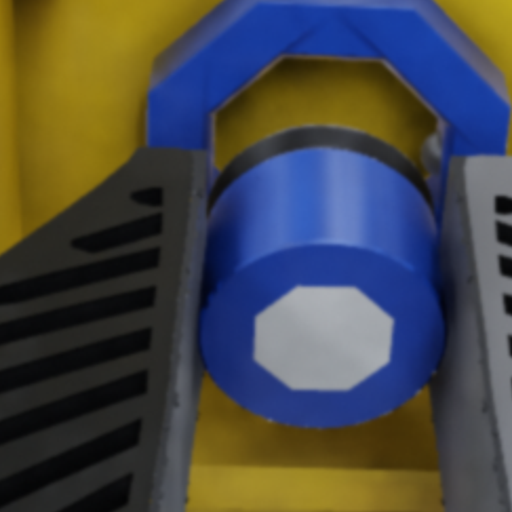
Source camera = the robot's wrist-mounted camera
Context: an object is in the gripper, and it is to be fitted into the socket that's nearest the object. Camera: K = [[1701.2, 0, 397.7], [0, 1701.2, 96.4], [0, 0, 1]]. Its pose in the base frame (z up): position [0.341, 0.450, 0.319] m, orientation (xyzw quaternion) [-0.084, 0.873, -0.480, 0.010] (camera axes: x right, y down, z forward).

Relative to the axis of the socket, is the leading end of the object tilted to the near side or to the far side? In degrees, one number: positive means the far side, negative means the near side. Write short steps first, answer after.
Leading end at (319, 205)
10 mm back along its center line: (321, 270)
If it were straight, that would be at (320, 261)
The difference has a component of 9.1 px to the far side
At about 9.08 px/mm, that's 9.1 / 9.08 = 1.0 mm
Its back end leans asin(1.0 / 10) = 6° that way, so its leading end points to the near side
=> -6
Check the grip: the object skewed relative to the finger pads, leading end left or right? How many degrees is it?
0 degrees
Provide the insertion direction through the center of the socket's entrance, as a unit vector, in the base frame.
[0.20, -0.98, -0.09]
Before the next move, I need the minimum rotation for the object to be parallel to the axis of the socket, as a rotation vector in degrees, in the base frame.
[6, 1, -1]
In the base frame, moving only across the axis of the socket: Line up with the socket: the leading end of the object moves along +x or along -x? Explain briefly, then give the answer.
Move right ≈ 0.7 mm, along [-0.98, -0.21, 0.06]
Move to the far side ≈ -0.3 mm, along [-0.08, 0.07, -0.99]
x: 0.7 × -0.98 + -0.3 × -0.08 = -0.7 mm
=> -x
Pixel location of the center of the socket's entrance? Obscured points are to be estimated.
(325, 167)
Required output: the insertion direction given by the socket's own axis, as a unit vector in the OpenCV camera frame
[-0.05, -0.47, 0.88]
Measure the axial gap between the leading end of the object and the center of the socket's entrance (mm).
6.8 mm
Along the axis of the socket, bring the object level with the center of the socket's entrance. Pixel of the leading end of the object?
(319, 169)
